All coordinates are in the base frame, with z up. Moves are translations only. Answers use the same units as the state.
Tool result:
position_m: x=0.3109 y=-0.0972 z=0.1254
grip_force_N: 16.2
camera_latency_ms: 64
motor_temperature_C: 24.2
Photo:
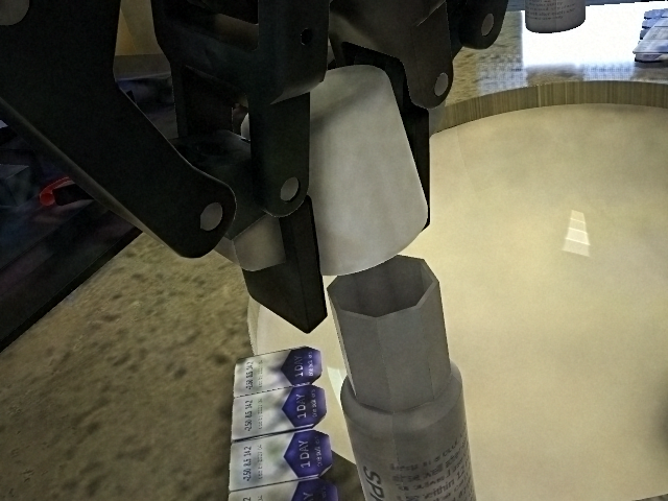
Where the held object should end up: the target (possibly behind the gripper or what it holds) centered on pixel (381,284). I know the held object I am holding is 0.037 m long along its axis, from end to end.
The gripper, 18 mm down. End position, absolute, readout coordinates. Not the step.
x=0.3109 y=-0.0972 z=0.1074

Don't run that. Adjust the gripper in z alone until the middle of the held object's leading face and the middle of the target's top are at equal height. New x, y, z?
x=0.3109 y=-0.0972 z=0.1059

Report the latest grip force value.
16.2 N
